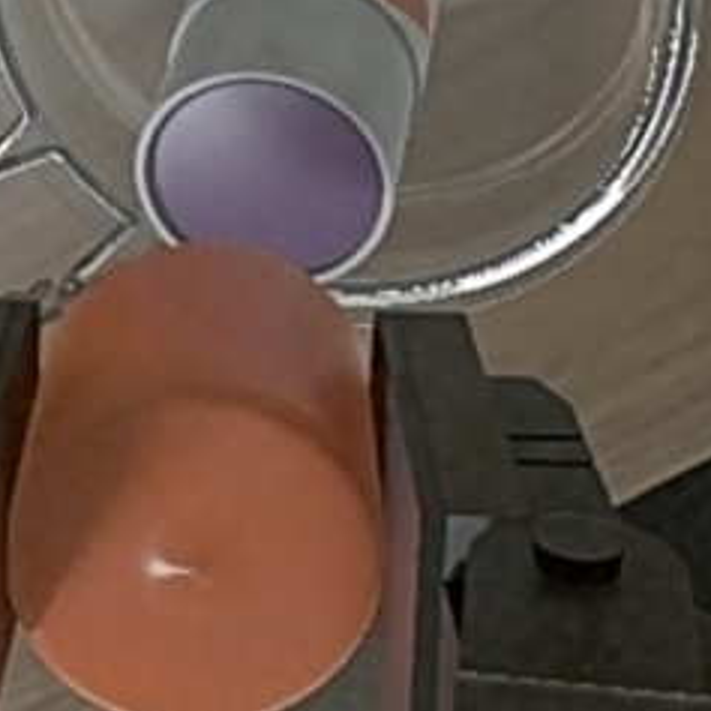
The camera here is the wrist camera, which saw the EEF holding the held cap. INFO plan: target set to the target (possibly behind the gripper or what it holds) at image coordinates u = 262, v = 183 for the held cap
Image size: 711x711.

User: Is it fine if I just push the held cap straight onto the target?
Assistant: Not yet. Swing the held cap's back end 6° left and 15° away from the camera, pivoting on its leading end. Then guide it straight on.
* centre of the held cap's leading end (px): (205, 396)
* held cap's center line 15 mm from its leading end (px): (199, 493)
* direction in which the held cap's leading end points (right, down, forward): [-0.02, -0.23, 0.97]
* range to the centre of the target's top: 19.0 cm
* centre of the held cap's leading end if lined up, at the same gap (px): (200, 397)
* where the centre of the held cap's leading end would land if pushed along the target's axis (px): (267, 182)
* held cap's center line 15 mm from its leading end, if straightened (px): (166, 530)
